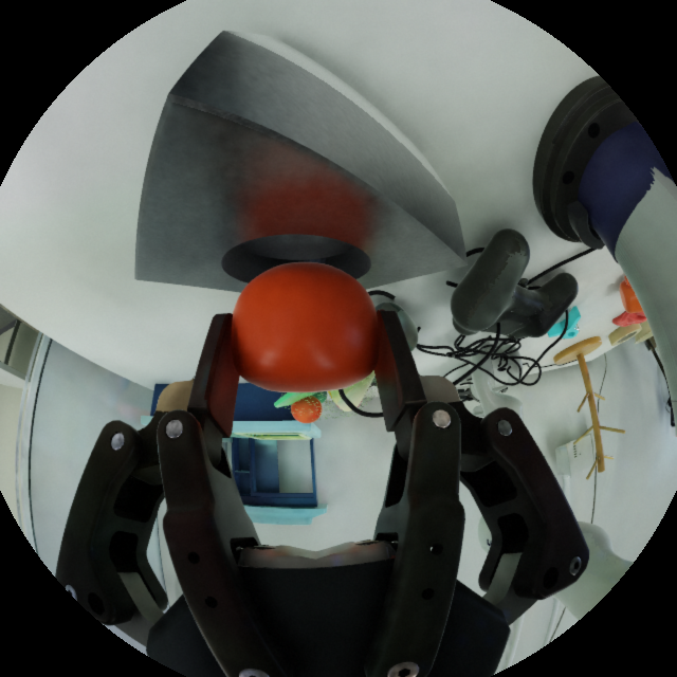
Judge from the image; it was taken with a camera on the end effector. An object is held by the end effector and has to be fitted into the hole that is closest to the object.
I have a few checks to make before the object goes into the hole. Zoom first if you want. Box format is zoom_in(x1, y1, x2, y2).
zoom_in(160, 150, 450, 440)
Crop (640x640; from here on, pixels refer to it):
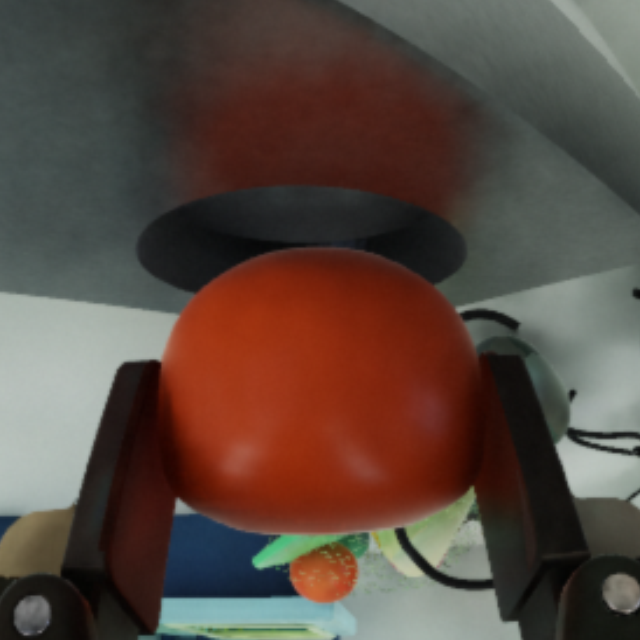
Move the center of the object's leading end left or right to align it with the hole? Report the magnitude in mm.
2.9 mm left
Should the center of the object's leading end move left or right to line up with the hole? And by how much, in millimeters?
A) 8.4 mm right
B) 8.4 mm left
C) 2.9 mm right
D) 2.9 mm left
D
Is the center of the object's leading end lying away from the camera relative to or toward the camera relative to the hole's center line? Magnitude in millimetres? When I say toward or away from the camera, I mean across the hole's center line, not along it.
5.7 mm away
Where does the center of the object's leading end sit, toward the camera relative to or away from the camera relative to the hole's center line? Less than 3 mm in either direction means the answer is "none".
Away
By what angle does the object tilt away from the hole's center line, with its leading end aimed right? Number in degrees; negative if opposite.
-0.5
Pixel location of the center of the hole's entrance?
x=301, y=261
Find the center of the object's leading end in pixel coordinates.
x=318, y=276
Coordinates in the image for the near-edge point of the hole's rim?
x=300, y=184
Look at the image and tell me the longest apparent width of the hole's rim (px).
329
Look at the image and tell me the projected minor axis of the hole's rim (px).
120
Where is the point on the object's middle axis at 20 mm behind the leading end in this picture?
x=319, y=386
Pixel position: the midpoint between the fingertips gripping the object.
x=320, y=386
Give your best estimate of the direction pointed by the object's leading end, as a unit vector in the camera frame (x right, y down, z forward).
[-0.03, -1.00, 0.07]
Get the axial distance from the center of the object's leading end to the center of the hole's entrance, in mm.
0.7
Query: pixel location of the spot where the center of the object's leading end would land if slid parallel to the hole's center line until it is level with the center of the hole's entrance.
x=318, y=272
